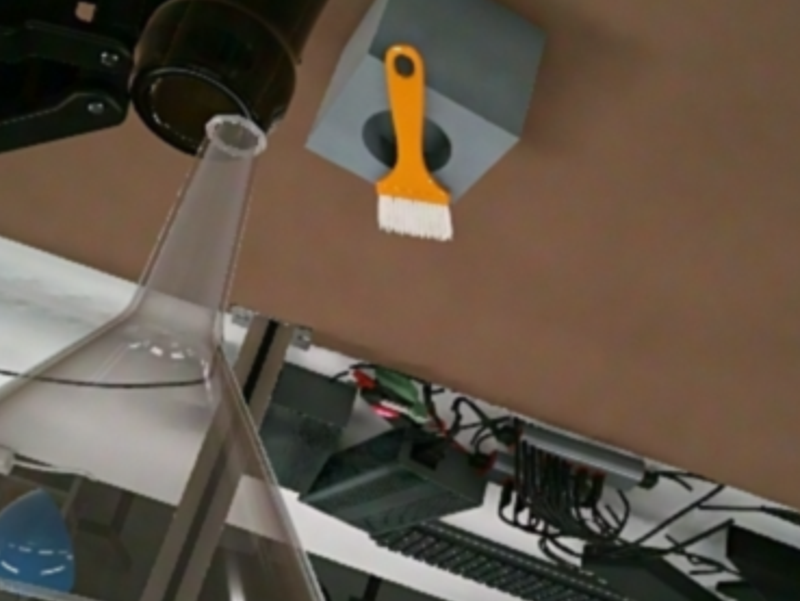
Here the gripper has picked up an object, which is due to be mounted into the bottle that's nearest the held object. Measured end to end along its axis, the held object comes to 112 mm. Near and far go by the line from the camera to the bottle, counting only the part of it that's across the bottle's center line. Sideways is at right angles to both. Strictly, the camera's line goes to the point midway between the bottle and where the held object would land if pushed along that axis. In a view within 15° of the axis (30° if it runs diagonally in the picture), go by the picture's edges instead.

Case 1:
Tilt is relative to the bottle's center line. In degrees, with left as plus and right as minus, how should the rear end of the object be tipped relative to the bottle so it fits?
+5°
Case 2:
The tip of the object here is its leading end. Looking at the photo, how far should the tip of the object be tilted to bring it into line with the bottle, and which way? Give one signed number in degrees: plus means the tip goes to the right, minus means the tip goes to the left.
5°
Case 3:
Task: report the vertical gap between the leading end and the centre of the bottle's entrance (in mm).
1.6 mm
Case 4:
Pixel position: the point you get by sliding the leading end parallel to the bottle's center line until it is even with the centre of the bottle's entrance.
[239, 127]
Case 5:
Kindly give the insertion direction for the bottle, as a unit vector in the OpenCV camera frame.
[0.26, -0.82, 0.51]
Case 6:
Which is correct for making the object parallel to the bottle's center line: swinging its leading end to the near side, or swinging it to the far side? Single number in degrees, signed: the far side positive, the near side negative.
1
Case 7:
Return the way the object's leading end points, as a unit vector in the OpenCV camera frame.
[0.19, -0.86, 0.48]
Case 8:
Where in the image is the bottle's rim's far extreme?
[183, 141]
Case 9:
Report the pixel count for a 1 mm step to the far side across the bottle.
2.9
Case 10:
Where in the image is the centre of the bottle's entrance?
[195, 115]
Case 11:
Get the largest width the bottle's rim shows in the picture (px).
103 px
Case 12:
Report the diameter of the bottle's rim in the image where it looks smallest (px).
59 px
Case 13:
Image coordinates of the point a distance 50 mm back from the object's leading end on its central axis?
[162, 352]
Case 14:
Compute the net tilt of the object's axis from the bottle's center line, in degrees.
5°
